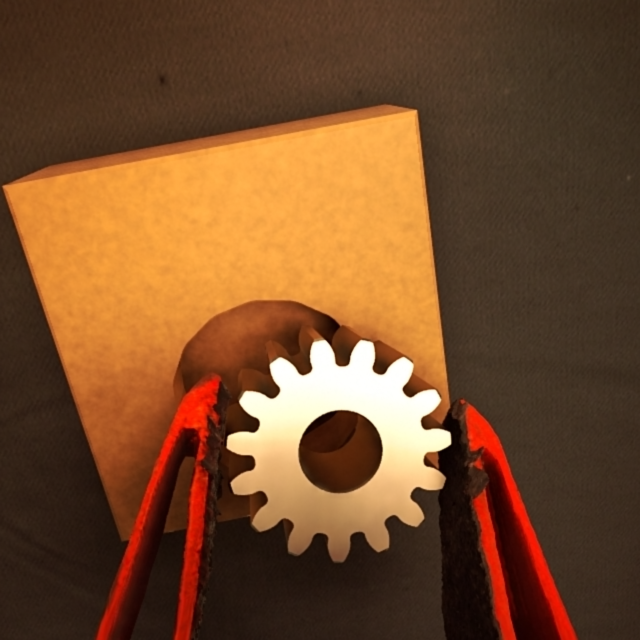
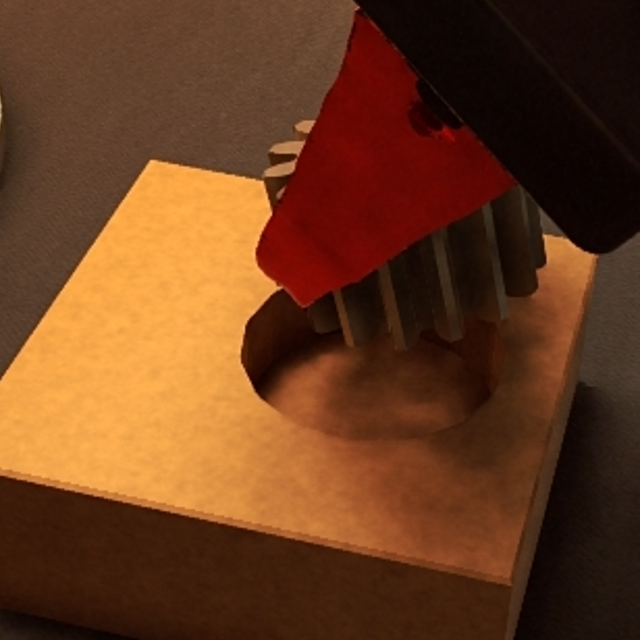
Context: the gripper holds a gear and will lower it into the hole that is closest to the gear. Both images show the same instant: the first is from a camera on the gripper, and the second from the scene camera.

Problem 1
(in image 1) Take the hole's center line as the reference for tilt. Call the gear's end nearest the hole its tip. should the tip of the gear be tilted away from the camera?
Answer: no
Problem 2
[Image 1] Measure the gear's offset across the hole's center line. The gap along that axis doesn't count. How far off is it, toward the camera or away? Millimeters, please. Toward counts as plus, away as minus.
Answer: -4.7 mm
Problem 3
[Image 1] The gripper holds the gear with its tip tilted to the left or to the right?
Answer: The tip is tilted to the left.
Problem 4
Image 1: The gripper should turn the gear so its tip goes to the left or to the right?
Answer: So the tip goes to the right.
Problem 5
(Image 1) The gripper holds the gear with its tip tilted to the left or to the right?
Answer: The tip is tilted to the left.
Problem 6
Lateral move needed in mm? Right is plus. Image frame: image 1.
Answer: -10.7 mm
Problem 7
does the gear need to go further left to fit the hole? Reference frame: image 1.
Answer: yes
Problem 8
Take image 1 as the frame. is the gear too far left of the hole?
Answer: no
